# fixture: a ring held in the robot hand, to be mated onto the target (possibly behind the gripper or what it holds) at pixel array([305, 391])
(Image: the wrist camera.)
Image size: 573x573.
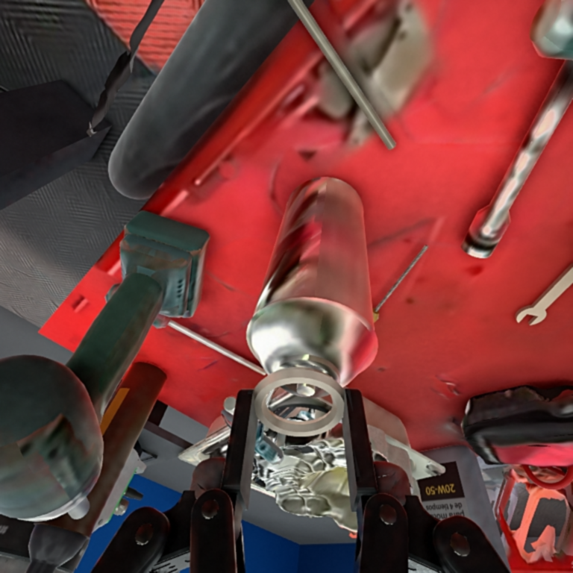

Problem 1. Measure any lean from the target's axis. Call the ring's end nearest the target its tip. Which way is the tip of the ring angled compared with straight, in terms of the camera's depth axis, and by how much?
Away from the camera, 9°
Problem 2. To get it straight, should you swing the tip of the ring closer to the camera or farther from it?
closer
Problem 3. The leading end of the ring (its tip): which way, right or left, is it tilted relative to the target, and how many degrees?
Left, 5°
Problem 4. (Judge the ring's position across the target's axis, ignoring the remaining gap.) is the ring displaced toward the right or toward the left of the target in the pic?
toward the left
